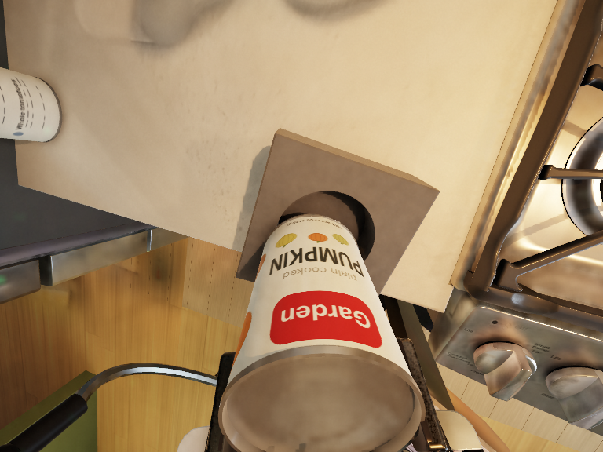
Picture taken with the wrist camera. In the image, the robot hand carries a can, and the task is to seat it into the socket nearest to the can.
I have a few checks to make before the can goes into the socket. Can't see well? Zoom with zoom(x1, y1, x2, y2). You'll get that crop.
zoom(120, 102, 470, 452)
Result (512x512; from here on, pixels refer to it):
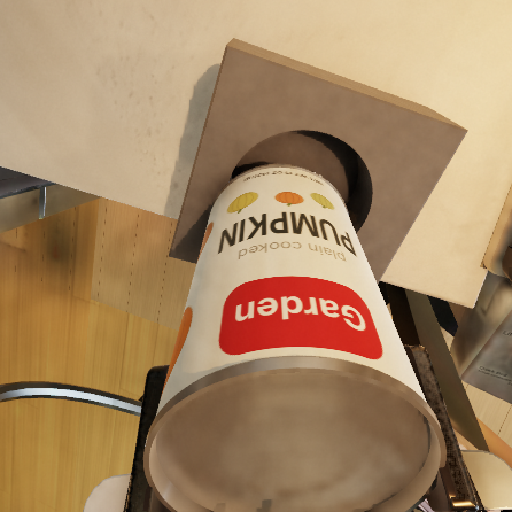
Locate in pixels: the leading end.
[278, 228]
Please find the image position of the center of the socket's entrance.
[299, 200]
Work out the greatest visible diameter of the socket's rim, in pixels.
146
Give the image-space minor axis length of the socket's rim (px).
128
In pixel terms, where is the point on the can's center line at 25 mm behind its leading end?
[280, 257]
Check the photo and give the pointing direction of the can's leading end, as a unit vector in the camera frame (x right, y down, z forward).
[0.00, -0.42, 0.91]
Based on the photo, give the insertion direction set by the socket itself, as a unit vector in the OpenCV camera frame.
[-0.01, -0.42, 0.91]
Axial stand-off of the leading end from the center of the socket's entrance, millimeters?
3 mm
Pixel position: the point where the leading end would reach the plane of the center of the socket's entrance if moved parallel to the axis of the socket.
[277, 225]
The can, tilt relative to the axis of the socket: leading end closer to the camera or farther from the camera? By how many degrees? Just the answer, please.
0°
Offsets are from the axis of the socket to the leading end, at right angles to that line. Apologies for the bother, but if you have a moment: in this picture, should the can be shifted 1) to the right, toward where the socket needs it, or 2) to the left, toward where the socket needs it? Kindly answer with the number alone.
1
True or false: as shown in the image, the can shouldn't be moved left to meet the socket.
True
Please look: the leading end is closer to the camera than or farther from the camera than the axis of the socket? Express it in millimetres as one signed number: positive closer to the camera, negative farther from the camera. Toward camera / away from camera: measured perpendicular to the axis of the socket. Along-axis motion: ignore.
-14
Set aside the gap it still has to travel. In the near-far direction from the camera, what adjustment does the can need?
Move it nearer the camera.
